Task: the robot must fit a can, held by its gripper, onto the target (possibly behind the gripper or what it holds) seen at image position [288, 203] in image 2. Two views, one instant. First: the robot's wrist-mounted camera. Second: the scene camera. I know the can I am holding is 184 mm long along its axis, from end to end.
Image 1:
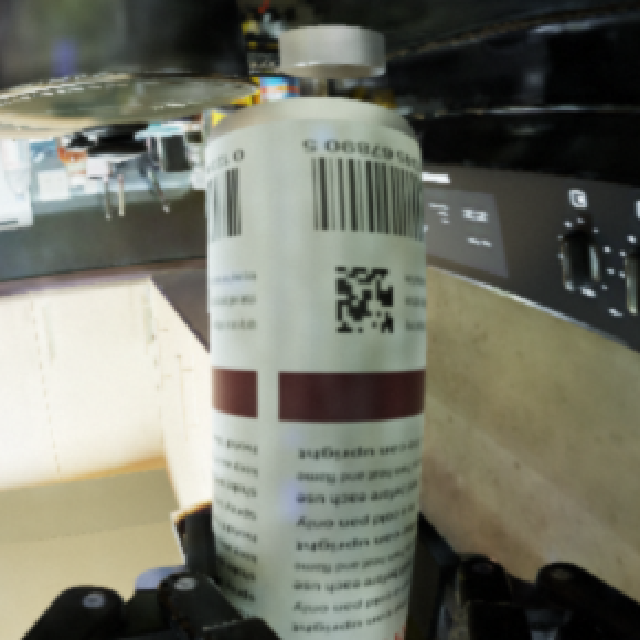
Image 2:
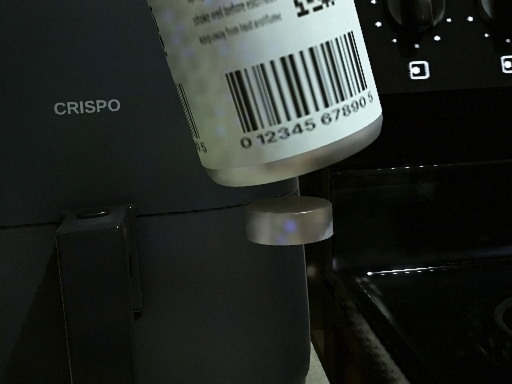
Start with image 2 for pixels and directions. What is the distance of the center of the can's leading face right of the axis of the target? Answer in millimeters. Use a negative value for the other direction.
3
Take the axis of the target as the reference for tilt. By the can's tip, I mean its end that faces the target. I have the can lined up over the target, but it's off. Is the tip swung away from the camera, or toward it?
Away from the camera.
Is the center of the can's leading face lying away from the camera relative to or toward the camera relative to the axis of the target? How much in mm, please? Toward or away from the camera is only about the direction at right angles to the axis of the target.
toward, 5 mm
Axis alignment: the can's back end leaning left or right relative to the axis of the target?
left
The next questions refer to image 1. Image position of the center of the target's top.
x=333, y=72
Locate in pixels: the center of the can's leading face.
x=311, y=131
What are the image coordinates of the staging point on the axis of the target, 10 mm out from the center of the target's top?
x=335, y=111
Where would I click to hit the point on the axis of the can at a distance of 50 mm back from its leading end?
x=318, y=328
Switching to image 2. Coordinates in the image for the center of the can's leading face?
x=296, y=154
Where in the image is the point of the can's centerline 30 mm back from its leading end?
x=265, y=52
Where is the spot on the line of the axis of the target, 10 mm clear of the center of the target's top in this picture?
x=286, y=170
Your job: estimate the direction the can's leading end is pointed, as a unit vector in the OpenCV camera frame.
[0.29, 0.92, 0.26]
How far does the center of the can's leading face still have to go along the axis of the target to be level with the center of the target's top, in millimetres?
15 mm
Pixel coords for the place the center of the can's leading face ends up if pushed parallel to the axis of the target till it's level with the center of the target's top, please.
x=298, y=206
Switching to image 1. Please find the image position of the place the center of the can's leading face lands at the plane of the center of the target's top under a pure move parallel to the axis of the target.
x=308, y=72
